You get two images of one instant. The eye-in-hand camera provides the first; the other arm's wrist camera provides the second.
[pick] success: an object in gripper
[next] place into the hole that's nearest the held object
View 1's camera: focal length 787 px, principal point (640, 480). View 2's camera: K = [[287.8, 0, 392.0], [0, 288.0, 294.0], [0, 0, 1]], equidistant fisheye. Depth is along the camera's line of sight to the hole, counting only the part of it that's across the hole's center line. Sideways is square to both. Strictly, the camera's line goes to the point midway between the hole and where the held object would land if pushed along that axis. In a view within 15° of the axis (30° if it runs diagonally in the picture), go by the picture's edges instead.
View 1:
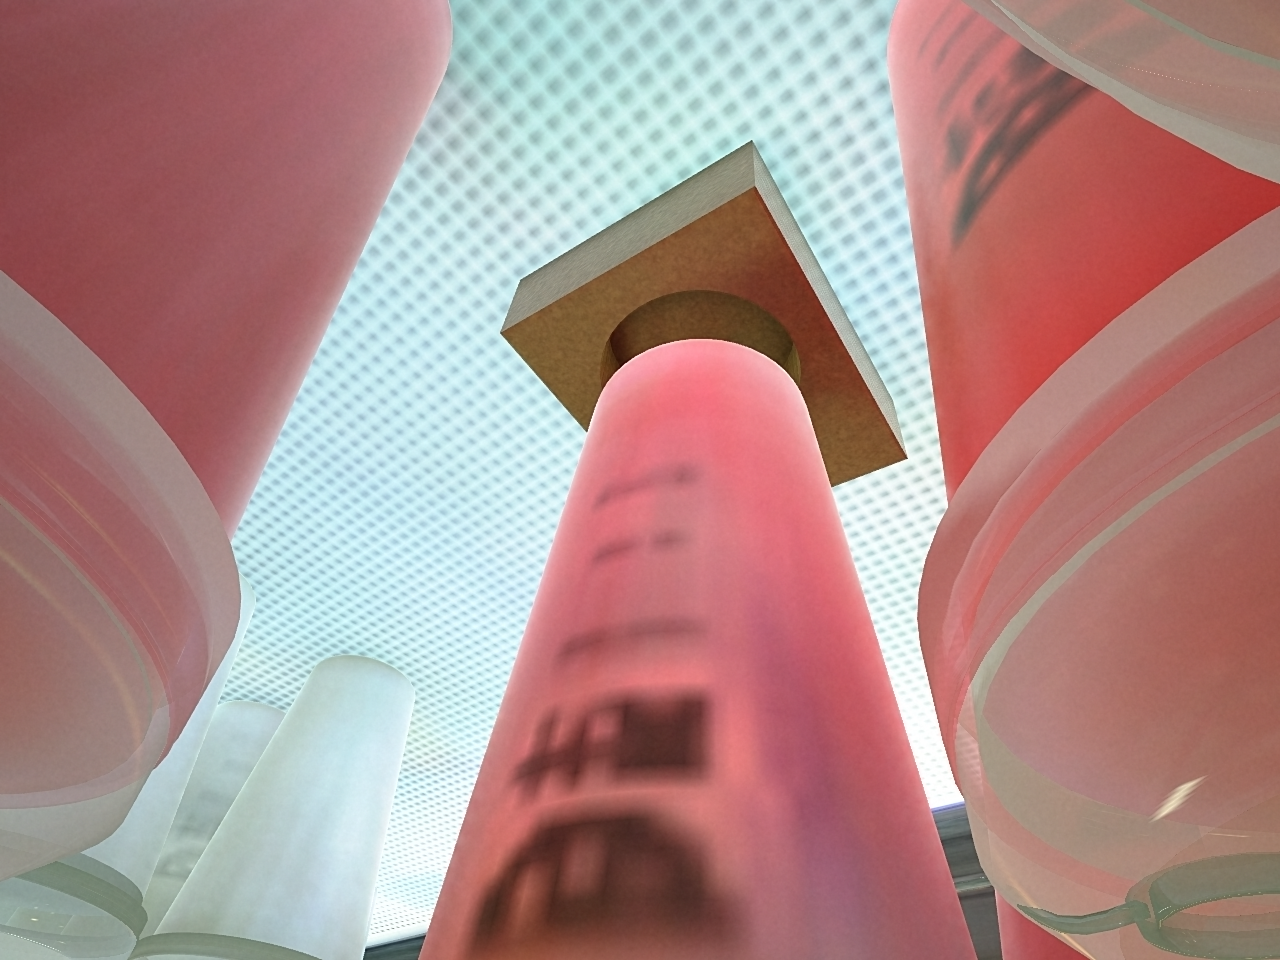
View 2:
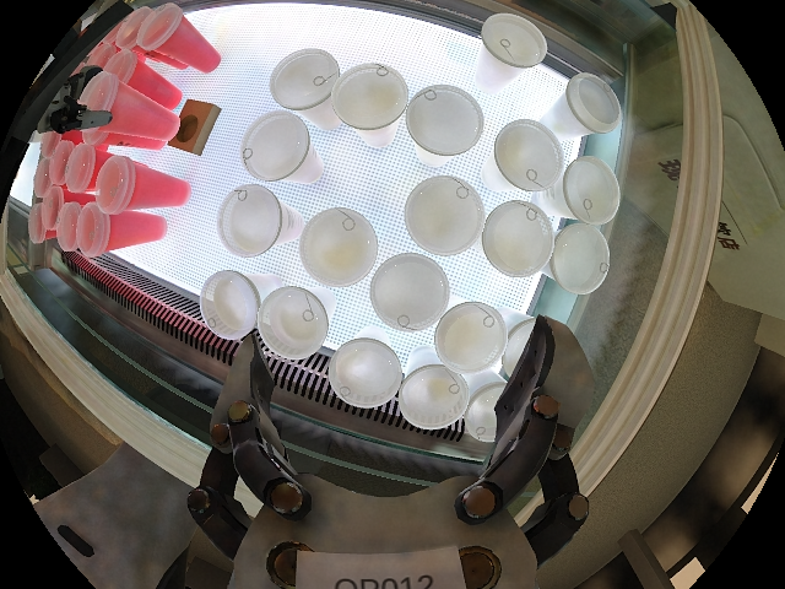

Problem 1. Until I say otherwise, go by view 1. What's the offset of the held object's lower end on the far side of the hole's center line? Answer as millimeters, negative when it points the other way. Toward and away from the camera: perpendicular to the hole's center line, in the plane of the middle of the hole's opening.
-12.0
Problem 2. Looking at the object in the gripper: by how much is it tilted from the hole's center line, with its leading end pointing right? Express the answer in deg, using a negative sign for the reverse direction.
-1
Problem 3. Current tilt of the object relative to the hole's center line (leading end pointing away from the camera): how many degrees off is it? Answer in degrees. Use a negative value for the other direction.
1
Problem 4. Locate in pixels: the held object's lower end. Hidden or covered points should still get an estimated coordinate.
(699, 425)
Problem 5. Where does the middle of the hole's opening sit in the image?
(699, 379)
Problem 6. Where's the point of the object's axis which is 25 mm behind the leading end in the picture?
(699, 493)
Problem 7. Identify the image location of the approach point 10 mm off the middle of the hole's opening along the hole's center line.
(698, 399)
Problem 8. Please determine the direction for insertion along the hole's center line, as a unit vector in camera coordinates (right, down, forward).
[0.08, -0.68, 0.73]
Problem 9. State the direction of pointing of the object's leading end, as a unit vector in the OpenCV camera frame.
[0.06, -0.67, 0.74]
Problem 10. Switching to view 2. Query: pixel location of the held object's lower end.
(171, 127)
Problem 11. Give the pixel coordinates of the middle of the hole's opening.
(186, 128)
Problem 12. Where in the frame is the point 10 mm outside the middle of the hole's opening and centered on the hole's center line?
(183, 127)
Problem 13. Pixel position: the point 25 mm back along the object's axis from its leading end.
(162, 124)
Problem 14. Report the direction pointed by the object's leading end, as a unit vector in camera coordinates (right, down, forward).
[0.04, -0.20, 0.98]
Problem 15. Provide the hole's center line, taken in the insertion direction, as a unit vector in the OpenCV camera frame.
[0.01, -0.21, 0.98]
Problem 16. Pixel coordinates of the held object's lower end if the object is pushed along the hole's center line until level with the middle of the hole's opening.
(182, 132)
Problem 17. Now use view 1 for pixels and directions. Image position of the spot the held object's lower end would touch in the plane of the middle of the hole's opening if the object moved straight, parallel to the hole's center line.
(702, 344)
